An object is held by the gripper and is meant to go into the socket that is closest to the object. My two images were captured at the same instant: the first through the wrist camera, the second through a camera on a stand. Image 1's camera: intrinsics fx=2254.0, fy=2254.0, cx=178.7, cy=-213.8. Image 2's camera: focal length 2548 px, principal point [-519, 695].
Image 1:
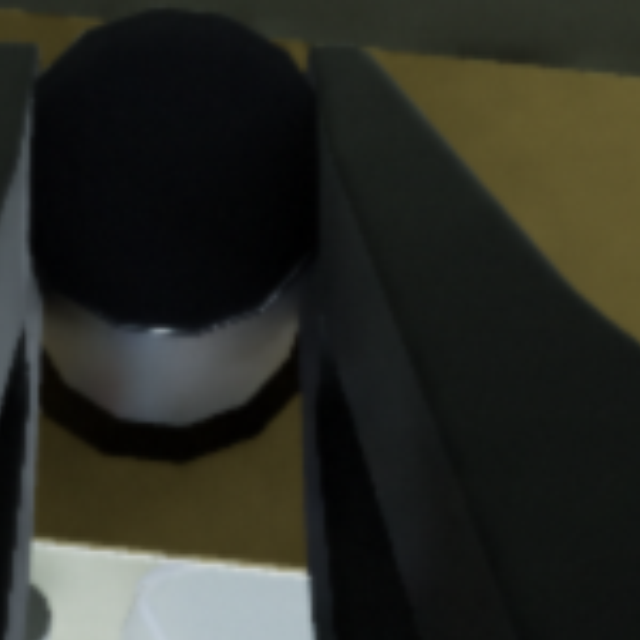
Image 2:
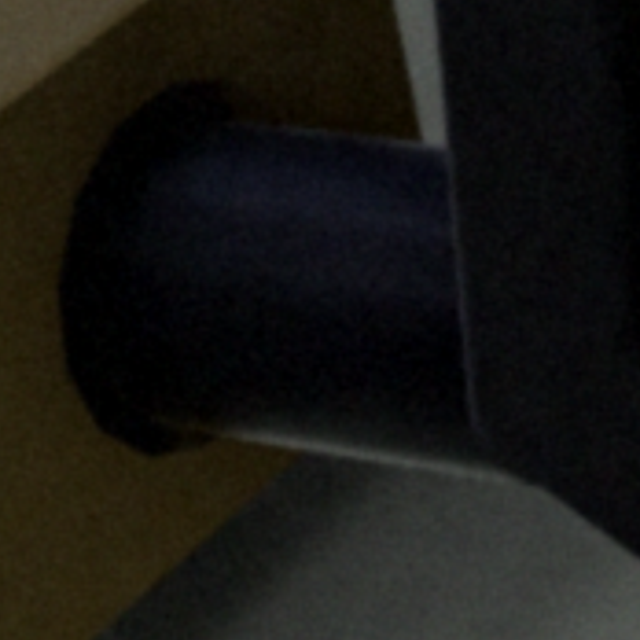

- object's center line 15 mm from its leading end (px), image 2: [401, 303]
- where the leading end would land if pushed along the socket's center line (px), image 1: [167, 282]
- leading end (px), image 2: [190, 274]
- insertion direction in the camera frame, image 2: [-0.57, -0.23, 0.79]
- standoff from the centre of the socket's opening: 0.3 mm
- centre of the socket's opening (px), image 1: [162, 282]
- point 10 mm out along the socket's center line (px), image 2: [325, 287]
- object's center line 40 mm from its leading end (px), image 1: [172, 178]
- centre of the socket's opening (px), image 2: [188, 270]
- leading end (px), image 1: [167, 281]
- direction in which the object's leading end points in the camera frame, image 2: [-0.57, -0.24, 0.79]
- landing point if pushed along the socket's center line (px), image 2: [186, 273]
